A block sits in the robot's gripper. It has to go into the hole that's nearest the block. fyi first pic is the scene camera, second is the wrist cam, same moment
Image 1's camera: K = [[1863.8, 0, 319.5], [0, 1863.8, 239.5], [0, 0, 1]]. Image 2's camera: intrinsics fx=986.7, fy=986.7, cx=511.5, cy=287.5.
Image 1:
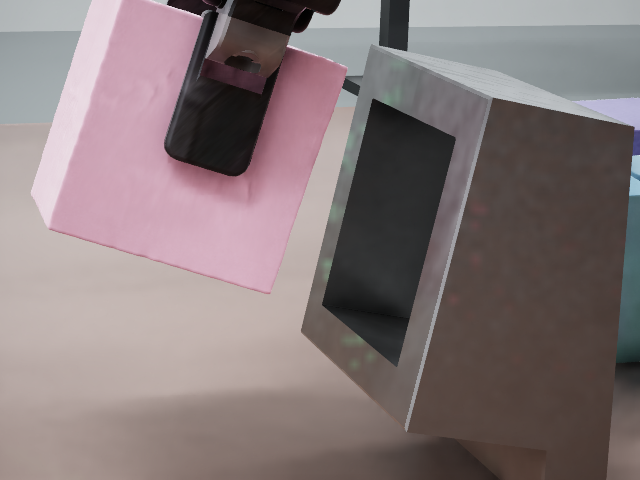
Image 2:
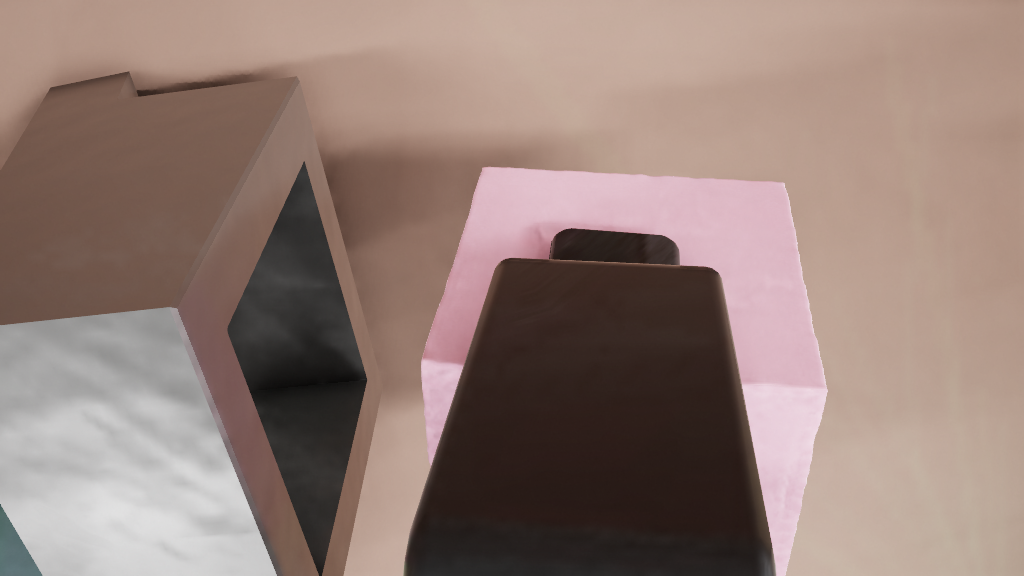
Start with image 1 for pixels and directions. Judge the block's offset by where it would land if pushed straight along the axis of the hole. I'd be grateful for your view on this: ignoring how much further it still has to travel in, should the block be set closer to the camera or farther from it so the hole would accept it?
farther
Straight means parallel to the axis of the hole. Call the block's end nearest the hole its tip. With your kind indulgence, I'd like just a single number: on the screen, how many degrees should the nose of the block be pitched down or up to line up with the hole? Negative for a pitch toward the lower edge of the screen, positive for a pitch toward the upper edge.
+7°
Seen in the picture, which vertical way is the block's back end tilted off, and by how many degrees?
Up, 7°
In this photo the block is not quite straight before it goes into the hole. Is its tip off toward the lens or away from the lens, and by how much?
Toward the lens, 6°
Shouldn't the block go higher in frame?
No
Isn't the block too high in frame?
Yes
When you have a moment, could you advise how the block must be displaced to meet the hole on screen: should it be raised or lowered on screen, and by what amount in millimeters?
Lowered, 11.5 mm
